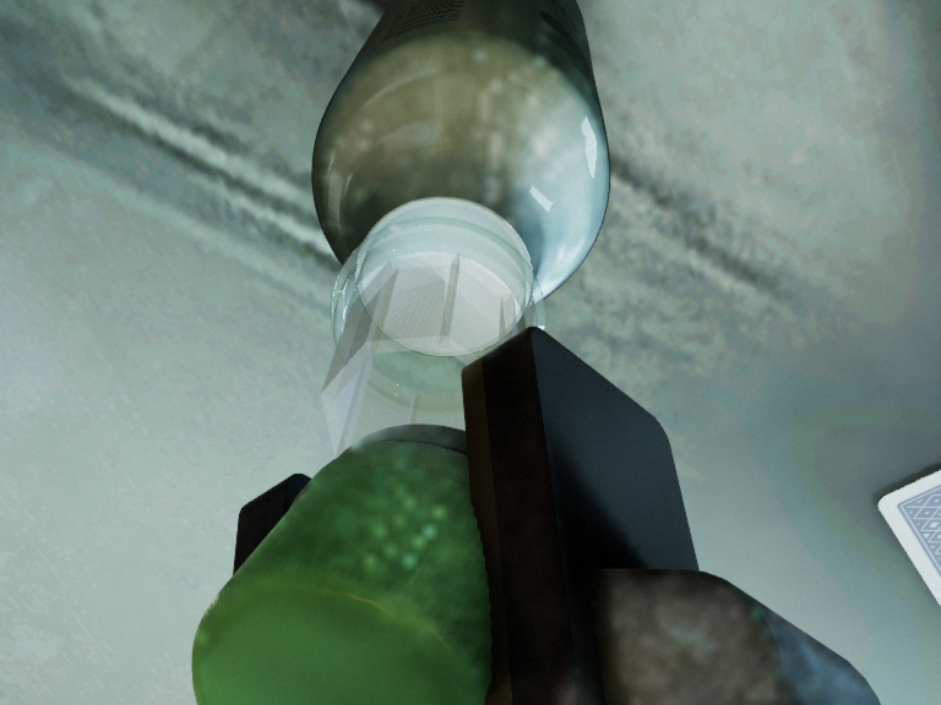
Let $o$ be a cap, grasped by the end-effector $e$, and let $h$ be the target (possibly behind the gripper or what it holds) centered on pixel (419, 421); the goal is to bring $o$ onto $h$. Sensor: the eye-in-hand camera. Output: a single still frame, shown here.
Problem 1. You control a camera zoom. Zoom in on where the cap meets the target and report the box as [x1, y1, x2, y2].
[100, 155, 650, 705]
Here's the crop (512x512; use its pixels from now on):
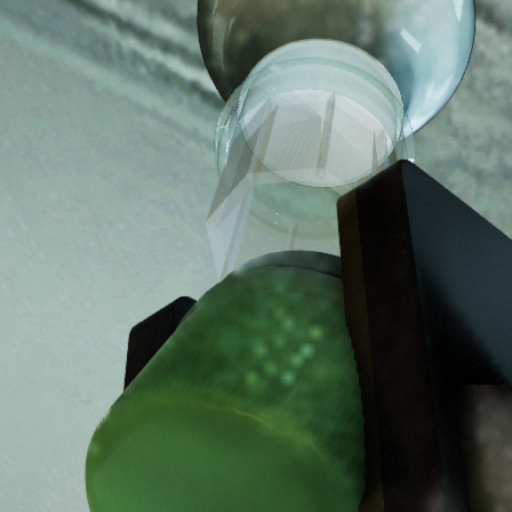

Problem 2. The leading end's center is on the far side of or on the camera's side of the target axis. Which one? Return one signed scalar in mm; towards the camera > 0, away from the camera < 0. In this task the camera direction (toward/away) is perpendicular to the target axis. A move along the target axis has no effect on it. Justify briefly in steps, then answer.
Leading end at (319, 362), target at (297, 247)
Gap along the axis ≈ 14.8 mm
Pushed straight on, it lands at (329, 274)
Its miss has a component of 22.2 px away from the camera
Scale that way ≈ 7.46 px/mm
Offset = 22.2 / 7.46 = 3.0 mm
Final answer: -3.0

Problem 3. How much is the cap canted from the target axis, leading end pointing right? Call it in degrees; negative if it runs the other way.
15

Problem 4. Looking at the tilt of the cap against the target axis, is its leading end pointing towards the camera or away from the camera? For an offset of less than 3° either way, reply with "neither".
Away
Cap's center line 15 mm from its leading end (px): (261, 462)
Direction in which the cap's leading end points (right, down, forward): [0.30, -0.39, 0.87]
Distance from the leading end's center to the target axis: 4.9 mm
